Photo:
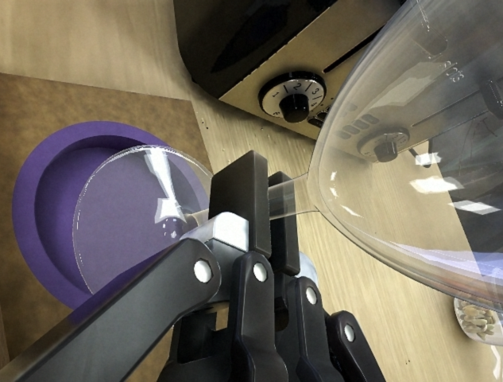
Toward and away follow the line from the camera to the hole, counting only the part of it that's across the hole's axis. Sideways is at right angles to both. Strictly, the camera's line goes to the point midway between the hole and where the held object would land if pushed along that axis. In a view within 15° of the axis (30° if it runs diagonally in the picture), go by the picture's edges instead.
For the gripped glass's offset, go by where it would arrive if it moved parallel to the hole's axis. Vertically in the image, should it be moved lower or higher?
Higher

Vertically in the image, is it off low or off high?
Low

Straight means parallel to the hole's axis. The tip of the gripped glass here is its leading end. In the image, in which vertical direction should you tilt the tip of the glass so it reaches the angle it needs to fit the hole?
Down

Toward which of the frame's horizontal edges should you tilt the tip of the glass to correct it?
Toward the bottom edge

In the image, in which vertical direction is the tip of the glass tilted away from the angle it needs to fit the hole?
Up

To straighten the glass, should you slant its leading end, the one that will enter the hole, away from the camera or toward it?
toward
